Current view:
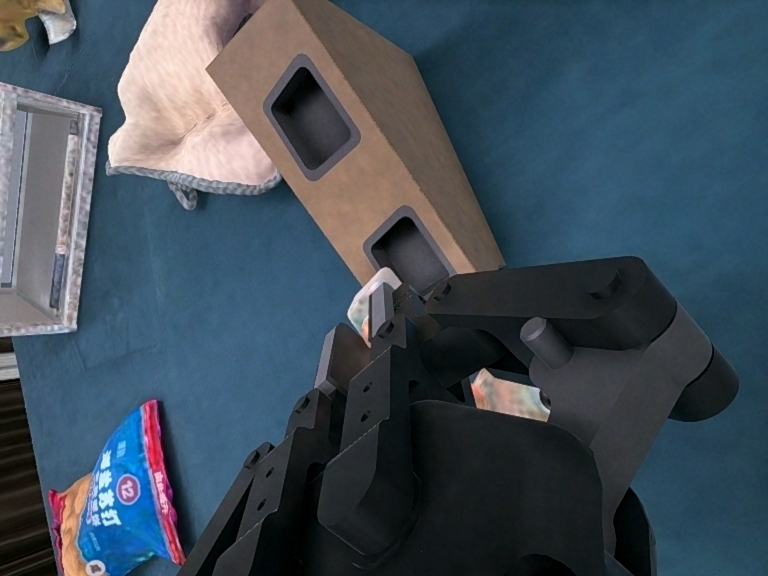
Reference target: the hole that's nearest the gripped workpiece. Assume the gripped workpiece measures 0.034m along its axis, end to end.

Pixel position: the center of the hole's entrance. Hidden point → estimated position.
(406, 262)

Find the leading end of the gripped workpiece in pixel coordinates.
(388, 307)

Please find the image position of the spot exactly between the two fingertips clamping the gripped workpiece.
(377, 335)

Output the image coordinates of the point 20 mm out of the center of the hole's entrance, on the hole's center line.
(392, 281)

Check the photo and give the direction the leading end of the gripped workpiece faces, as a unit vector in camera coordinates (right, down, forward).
[0.09, -0.28, 0.95]

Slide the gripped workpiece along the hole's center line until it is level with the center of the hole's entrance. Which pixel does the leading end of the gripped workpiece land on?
(396, 296)

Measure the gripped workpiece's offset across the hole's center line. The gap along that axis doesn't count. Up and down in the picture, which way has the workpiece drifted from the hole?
Down

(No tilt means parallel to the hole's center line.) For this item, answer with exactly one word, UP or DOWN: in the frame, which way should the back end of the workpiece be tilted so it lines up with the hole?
DOWN

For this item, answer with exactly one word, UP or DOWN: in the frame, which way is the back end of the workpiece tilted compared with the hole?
UP

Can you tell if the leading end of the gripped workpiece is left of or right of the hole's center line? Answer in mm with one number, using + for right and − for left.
-4.1

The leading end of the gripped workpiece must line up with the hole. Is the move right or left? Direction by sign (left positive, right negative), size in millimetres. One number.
-4.1
